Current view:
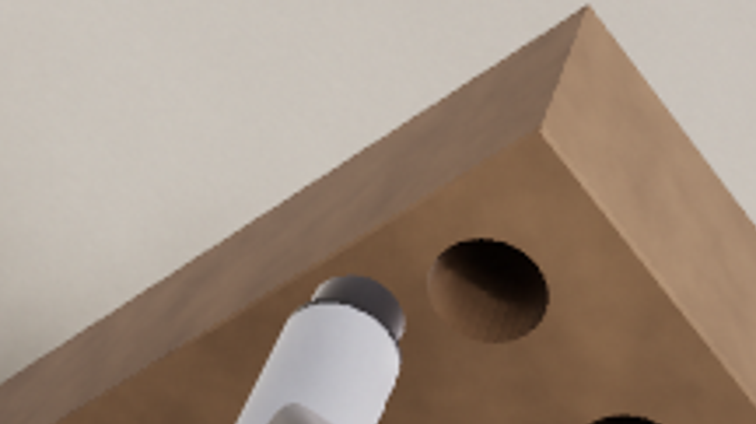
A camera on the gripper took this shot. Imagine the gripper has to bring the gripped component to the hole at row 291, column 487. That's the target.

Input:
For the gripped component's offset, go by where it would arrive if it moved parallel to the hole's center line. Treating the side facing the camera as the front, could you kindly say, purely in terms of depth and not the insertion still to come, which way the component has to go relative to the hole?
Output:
Toward the back
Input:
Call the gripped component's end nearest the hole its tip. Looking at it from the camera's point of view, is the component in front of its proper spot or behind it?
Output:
front
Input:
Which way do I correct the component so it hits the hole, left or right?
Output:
right
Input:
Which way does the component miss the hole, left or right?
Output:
left
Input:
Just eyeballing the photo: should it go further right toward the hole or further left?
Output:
It should go further right.
